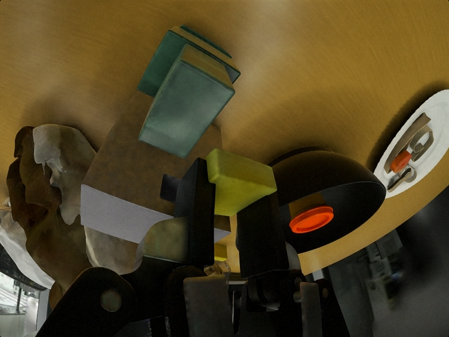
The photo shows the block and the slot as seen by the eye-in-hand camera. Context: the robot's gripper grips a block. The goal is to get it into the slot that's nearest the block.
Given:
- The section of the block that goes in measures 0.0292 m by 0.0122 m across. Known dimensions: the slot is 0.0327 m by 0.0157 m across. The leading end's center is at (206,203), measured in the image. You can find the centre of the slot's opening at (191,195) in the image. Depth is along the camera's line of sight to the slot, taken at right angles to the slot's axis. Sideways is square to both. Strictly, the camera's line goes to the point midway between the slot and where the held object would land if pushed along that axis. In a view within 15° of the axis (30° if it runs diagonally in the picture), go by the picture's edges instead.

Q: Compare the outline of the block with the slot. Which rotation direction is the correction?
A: Clockwise

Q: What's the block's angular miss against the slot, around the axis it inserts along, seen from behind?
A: 7 degrees counterclockwise

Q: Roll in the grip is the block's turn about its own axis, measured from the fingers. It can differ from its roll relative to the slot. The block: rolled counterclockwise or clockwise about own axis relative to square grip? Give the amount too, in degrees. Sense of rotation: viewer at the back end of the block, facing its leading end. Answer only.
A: counterclockwise, 7°

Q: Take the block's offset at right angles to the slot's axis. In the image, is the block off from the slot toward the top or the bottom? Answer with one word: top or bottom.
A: bottom

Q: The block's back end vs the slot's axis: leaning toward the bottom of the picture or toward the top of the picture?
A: down

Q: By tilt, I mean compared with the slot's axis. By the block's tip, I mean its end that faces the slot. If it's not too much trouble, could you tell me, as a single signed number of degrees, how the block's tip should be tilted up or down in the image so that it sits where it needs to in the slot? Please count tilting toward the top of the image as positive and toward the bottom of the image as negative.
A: -2°

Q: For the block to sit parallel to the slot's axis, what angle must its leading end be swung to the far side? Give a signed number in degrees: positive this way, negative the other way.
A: -8

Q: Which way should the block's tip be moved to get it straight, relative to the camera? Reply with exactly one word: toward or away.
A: toward

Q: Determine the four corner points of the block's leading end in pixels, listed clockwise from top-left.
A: (179,186), (229,196), (231,217), (179,210)

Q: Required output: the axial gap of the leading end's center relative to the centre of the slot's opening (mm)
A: 4.8 mm

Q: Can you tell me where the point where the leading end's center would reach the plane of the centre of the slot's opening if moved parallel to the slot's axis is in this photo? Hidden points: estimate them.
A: (201,207)

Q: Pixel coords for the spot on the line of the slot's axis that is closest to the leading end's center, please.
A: (195,190)

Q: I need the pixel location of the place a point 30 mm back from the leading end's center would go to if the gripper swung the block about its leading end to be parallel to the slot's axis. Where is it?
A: (246,166)

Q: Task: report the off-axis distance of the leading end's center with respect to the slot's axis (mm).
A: 8.1 mm
